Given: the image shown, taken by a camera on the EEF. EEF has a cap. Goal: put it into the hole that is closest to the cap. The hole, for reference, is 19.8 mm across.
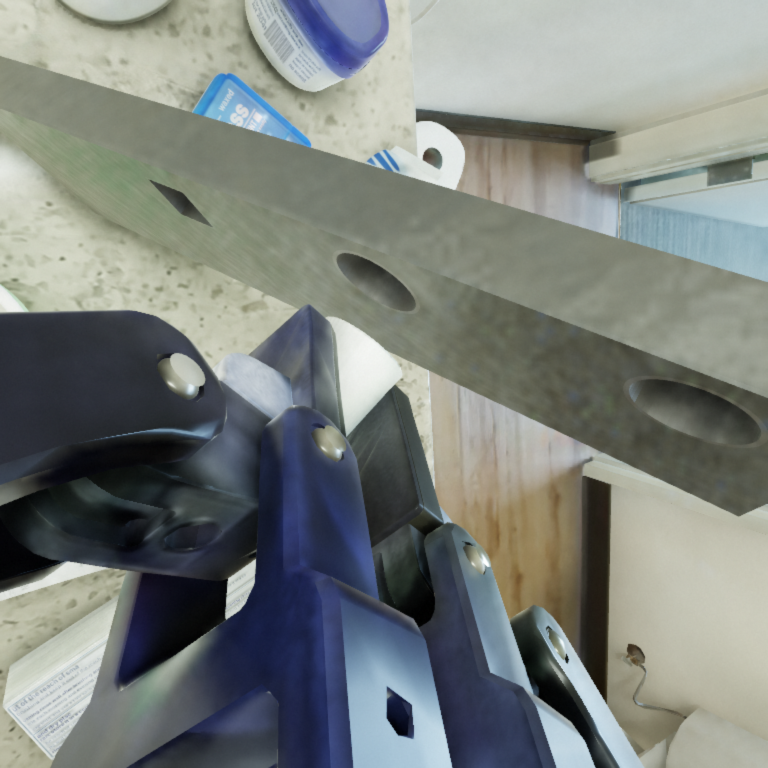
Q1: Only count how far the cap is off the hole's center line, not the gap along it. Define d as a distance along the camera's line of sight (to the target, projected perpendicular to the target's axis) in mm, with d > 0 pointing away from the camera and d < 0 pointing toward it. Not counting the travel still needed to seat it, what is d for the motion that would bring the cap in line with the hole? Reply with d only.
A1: 6
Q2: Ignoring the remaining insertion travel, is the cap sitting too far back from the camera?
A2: No.
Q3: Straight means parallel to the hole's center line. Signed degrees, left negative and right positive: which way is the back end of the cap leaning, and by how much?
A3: -5°
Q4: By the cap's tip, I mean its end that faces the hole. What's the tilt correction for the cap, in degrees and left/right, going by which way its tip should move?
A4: 5° left
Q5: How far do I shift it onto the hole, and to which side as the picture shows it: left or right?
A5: 5 mm to the left
